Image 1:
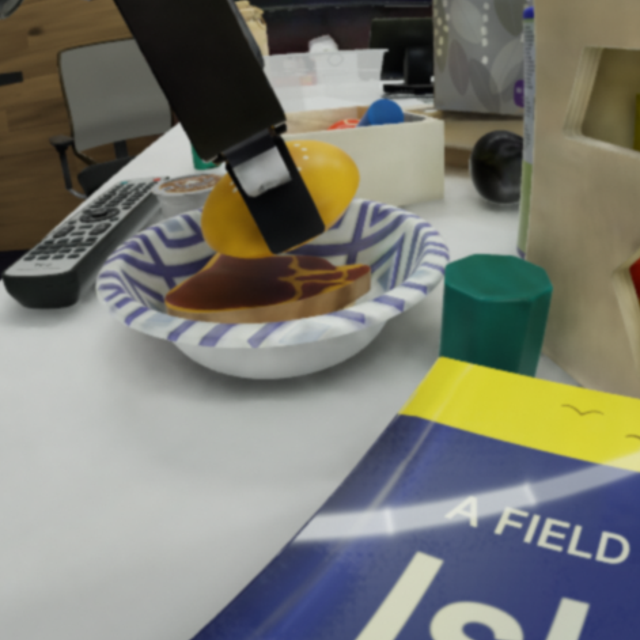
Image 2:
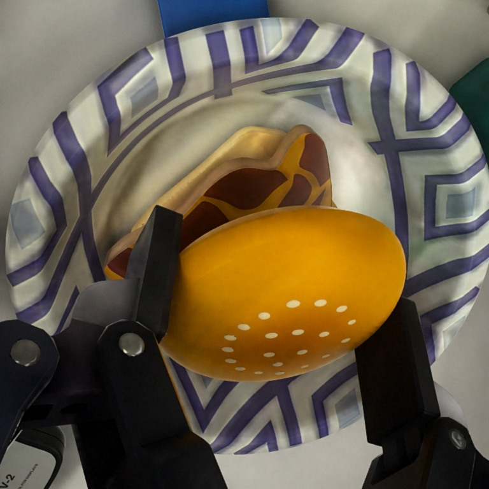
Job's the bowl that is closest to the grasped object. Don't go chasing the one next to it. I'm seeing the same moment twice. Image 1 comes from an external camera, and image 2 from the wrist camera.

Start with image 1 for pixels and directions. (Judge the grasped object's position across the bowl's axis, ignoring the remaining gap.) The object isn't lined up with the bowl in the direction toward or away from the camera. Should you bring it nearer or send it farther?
Nearer
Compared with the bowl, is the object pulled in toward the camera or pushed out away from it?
Pushed out
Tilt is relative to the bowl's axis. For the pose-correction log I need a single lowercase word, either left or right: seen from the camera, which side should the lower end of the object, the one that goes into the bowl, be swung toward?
left
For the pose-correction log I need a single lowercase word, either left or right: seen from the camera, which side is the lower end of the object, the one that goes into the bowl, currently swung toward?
right
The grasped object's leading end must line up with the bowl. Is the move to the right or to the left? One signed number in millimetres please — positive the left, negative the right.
6.8
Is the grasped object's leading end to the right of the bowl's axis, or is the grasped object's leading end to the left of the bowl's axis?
Right
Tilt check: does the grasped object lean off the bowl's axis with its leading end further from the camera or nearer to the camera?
Further
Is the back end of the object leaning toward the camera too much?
Yes
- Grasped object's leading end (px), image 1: (282, 208)
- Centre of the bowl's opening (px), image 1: (270, 242)
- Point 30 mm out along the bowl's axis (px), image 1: (263, 175)
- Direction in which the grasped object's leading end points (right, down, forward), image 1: [0.37, 0.75, 0.55]
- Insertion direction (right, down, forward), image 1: [0.08, 0.93, 0.35]
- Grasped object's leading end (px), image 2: (273, 282)
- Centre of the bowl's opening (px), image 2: (264, 281)
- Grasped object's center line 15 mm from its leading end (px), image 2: (286, 328)
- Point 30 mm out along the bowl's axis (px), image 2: (285, 341)
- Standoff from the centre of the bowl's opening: 13.7 mm
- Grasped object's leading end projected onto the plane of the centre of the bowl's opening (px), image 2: (264, 259)
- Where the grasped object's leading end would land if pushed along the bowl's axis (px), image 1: (285, 237)
